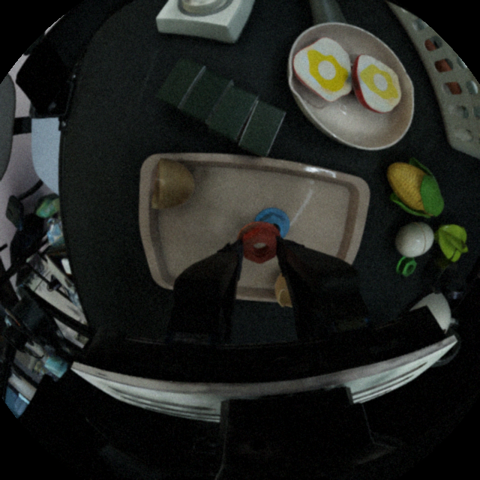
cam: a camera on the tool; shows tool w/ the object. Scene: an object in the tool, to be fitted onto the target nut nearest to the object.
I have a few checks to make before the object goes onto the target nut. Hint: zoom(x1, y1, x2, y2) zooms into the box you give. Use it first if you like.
zoom(220, 190, 320, 290)
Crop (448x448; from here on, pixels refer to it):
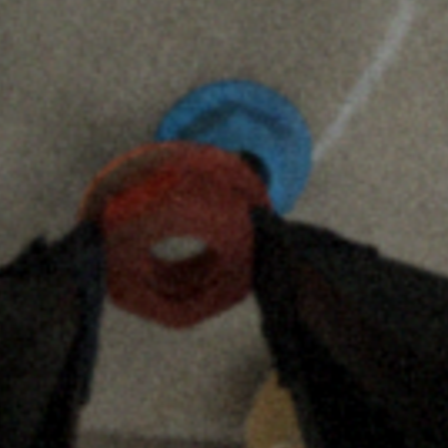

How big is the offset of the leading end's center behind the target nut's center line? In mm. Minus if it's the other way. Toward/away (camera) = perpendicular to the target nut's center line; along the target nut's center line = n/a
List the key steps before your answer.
Leading end at (175, 224), target nut at (237, 180)
Gap along the axis ≈ 21.8 mm
Pushed straight on, it lands at (171, 175)
Its miss has a component of 16.7 px toward the viewer
Scale that way ≈ 4.64 px/mm
Offset = 16.7 / 4.64 = 3.6 mm
Answer: -3.6

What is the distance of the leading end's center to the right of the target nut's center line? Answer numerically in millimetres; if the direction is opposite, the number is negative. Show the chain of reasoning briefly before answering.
Leading end at (175, 224), target nut at (237, 180)
Gap along the axis ≈ 21.8 mm
Pushed straight on, it lands at (171, 175)
Its miss has a component of 64.9 px to the left
Scale that way ≈ 5.06 px/mm
Offset = 64.9 / 5.06 = 12.8 mm
Answer: -12.8

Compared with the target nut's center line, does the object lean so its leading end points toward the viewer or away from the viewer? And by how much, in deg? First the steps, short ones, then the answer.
If it were straight, the object would be seen about 27° from end-on
It's seen about 34° from end-on
Its tail end leans 34 - 27 = 7° away from the viewer, so its leading end points toward the viewer
Answer: 7 deg toward

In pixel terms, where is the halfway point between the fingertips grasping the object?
(175, 236)

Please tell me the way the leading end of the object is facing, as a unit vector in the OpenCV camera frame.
[0.02, -0.55, 0.83]

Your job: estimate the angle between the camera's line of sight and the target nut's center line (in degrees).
24

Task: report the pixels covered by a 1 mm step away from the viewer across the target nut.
4.6

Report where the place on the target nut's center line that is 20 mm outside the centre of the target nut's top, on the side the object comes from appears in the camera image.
(249, 226)

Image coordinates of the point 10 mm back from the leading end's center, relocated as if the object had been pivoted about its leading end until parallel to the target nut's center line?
(177, 252)

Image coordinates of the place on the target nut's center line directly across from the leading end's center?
(250, 230)
